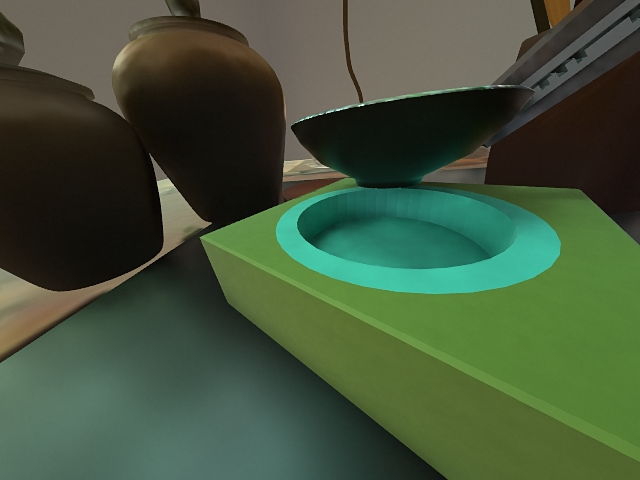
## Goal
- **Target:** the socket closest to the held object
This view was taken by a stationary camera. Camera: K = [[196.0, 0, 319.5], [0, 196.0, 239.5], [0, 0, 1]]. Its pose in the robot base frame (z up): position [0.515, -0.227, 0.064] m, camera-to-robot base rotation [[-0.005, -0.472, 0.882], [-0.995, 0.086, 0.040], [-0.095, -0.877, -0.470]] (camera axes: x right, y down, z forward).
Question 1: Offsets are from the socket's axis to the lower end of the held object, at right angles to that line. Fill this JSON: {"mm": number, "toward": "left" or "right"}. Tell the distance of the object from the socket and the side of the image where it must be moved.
{"mm": 1.8, "toward": "right"}
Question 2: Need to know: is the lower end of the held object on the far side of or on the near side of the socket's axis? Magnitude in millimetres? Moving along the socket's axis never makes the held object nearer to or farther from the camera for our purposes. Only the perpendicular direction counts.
Far side, 24.4 mm
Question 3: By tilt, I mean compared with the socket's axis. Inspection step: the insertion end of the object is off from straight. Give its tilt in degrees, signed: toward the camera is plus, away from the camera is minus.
3°
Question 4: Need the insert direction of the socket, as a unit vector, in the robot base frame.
[0.00, 0.00, -1.00]
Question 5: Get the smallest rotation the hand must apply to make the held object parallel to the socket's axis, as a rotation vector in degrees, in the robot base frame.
[0, -3, 0]
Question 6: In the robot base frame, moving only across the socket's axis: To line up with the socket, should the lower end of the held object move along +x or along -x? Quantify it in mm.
-x, 23.7 mm
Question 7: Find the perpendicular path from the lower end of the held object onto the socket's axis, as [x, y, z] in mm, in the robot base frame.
[-23.7, 6.0, 0.0]
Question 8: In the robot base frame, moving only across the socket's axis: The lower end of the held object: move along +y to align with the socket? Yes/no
Yes
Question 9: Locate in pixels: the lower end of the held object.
[387, 182]
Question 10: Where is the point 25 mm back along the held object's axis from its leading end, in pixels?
[390, 122]
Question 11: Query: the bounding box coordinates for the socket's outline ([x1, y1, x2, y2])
[297, 188, 517, 268]
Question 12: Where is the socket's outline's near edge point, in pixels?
[387, 267]
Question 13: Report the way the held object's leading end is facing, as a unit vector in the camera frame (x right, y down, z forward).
[0.09, 0.90, 0.42]
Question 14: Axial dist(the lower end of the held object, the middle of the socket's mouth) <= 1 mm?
No
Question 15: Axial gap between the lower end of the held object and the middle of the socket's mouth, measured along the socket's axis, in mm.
5.9 mm
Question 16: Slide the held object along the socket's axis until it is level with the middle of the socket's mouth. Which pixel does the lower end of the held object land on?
[386, 194]
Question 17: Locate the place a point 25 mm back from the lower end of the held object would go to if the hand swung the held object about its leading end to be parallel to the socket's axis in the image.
[391, 121]
